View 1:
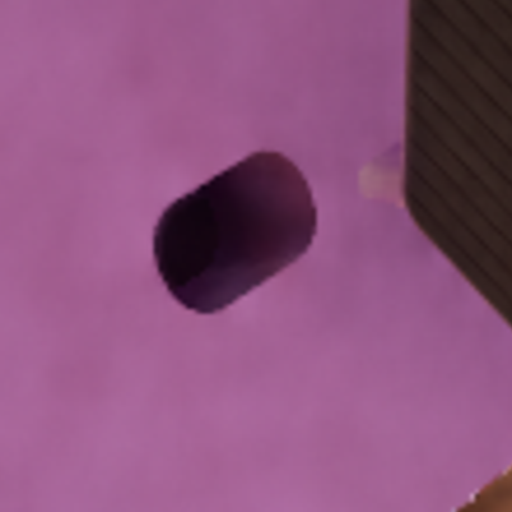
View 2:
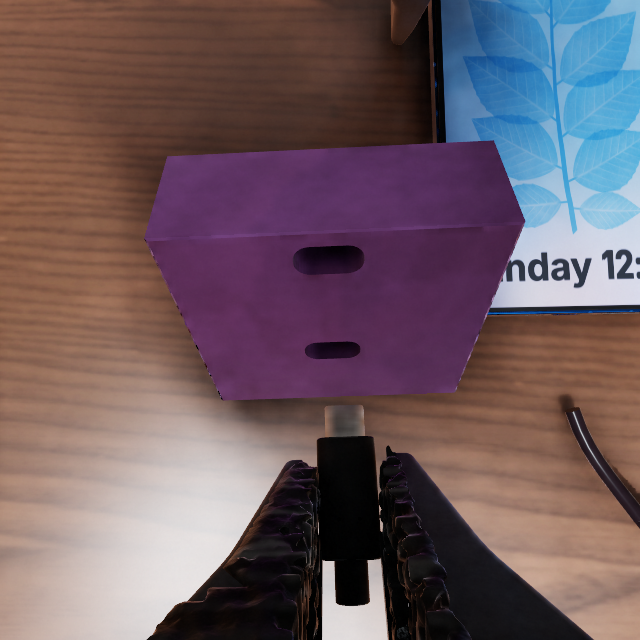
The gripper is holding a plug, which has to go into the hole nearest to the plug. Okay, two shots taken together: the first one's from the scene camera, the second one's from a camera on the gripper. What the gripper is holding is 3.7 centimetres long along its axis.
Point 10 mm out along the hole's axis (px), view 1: (338, 212)
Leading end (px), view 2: (343, 406)
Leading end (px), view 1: (405, 156)
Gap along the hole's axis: 15.2 mm
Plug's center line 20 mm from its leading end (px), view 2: (348, 507)
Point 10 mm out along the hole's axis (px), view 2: (334, 388)
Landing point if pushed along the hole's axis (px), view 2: (340, 345)
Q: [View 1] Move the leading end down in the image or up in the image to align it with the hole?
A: Down
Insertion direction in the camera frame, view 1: [-0.57, 0.06, 0.82]
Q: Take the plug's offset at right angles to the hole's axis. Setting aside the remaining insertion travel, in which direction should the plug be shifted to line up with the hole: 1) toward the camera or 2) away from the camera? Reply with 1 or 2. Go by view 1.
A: 1
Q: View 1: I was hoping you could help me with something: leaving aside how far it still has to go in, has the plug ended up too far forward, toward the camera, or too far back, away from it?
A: back
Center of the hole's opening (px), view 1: (237, 231)
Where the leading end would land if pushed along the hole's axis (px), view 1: (246, 189)
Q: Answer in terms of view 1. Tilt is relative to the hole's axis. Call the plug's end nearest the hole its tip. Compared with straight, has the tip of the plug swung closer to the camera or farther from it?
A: closer
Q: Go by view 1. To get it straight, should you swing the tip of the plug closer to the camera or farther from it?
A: farther
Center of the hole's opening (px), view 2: (332, 350)
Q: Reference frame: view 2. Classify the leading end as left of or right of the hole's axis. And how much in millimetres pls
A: 2.0 mm right
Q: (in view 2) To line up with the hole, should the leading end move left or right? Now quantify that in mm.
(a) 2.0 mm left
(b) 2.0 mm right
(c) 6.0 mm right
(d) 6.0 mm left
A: a
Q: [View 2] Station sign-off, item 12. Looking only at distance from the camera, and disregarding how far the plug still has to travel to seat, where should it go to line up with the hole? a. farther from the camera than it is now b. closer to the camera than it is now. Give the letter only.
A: a
